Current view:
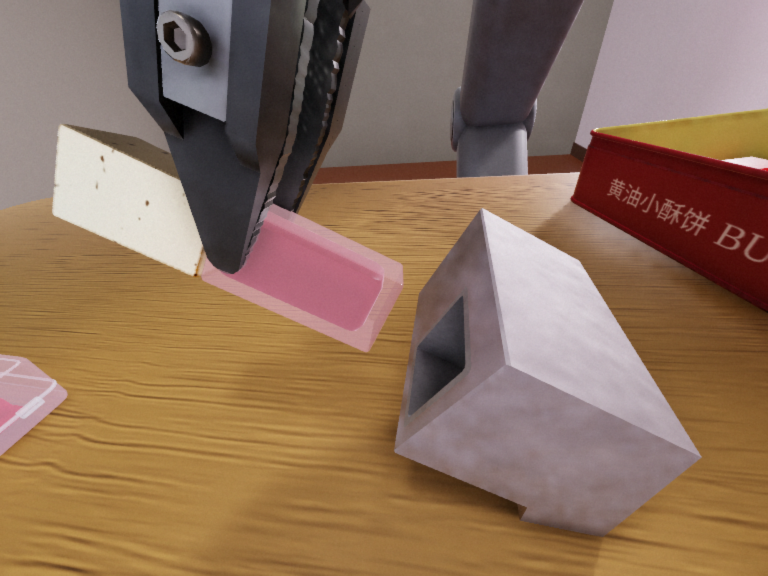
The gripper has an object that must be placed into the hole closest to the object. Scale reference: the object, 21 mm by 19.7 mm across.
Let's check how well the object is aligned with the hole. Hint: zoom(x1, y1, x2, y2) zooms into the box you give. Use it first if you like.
zoom(80, 166, 490, 576)
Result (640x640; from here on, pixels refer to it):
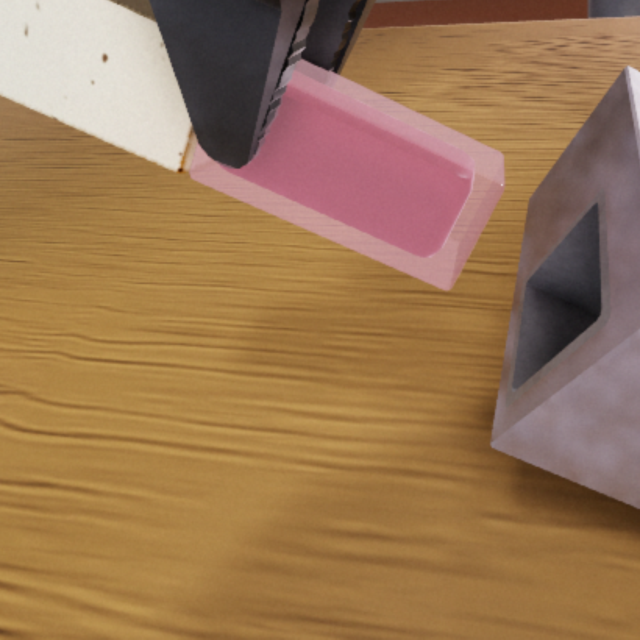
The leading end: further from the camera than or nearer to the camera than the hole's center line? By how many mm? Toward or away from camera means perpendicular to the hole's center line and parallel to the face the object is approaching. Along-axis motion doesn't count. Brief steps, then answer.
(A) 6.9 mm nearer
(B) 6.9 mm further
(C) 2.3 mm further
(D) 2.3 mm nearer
Leading end at (480, 219), hole at (555, 295)
Gap along the axis ≈ 15.7 mm
Pushed straight in, it lands at (557, 256)
Its miss has a component of 14.2 px further from the camera
Scale that way ≈ 2.06 px/mm
Offset = 14.2 / 2.06 = 6.9 mm
Answer: B
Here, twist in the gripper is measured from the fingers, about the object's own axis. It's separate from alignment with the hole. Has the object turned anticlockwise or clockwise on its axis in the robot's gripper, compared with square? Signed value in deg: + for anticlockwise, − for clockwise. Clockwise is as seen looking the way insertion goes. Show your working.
Across its leading end, its midline runs from (455, 266) to (506, 168)
Square in the fingers, that would run from (457, 259) to (506, 173)
So it's rolled about 13° anticlockwise
Answer: 13
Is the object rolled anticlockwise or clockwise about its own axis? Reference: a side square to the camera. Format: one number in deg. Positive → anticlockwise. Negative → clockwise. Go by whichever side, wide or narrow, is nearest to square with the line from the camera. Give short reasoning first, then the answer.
Across its leading end, its midline runs from (455, 266) to (506, 168)
Square to the camera, that would run from (455, 273) to (504, 165)
So it's rolled about 22° clockwise
Answer: -22
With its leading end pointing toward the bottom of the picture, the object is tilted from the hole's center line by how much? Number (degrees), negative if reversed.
-1
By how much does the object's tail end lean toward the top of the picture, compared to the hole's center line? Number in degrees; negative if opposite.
-1
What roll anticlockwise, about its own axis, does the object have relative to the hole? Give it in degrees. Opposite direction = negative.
20
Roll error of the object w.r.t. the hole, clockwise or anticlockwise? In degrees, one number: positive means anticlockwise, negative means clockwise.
20
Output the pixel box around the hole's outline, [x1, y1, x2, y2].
[511, 199, 601, 394]
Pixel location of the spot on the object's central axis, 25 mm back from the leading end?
(348, 158)
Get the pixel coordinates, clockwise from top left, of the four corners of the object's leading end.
(506, 153), (507, 186), (449, 295), (459, 242)
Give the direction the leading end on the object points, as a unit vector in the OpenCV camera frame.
[0.90, 0.42, 0.10]
